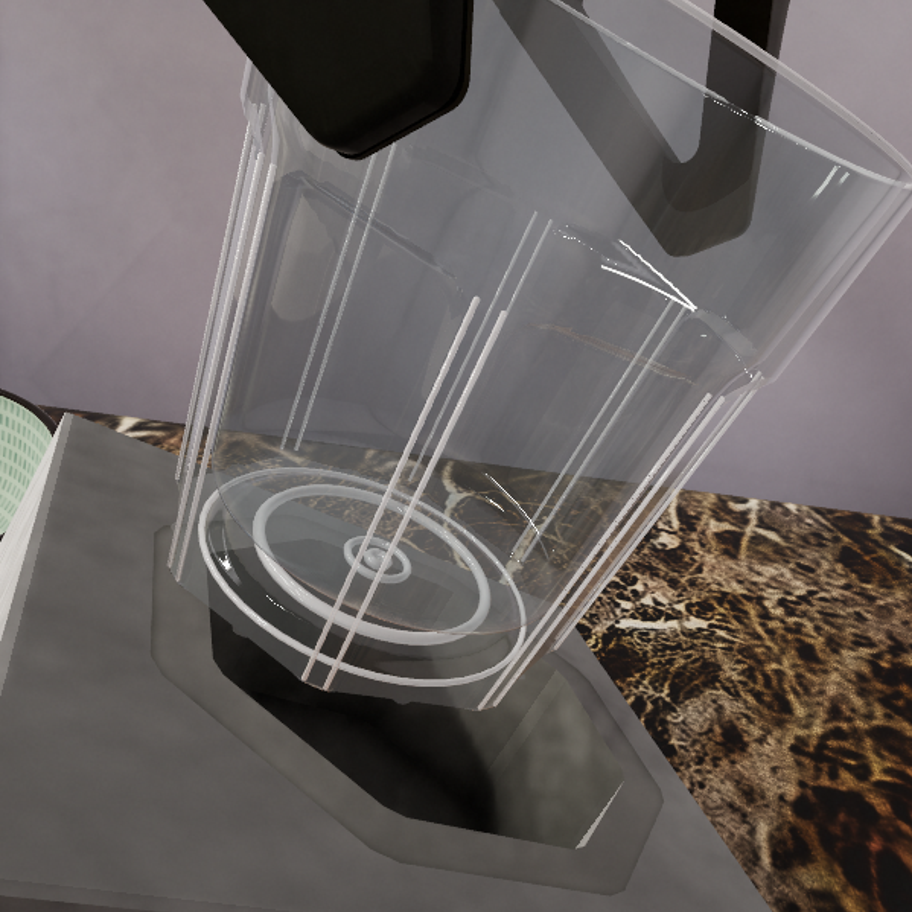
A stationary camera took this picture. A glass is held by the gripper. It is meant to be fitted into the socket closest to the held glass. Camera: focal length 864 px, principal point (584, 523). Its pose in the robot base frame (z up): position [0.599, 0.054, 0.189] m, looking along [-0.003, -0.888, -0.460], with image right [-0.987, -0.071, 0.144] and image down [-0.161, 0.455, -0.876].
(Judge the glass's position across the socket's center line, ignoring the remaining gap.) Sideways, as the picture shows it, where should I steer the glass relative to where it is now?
Further right
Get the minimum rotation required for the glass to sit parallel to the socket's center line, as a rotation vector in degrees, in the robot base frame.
[11, -5, 3]
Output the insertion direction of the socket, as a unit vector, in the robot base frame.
[0.40, 0.23, -0.89]
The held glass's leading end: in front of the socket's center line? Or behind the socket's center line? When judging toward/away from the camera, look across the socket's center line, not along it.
Behind
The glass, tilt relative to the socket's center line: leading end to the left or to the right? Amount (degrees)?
4° right
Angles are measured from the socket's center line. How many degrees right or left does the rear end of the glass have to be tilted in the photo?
4° right.
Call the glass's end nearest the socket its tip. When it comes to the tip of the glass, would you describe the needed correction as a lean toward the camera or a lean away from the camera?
Toward
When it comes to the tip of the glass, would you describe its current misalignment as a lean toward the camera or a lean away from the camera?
Away
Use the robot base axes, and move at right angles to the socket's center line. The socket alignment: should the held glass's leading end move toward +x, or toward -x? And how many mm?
15.3 mm -x
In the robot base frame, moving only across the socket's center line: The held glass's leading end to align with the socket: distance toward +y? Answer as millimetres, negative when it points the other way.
+6.9
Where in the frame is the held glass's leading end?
(374, 567)
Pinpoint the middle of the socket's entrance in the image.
(428, 671)
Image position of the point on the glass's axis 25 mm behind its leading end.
(433, 442)
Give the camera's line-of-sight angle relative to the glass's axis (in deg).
58
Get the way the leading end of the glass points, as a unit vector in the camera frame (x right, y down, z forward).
[-0.46, 0.79, 0.40]
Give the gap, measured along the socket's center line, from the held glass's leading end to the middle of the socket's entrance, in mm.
8.4
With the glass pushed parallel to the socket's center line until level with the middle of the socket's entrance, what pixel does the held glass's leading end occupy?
(349, 608)
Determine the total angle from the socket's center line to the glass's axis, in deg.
12
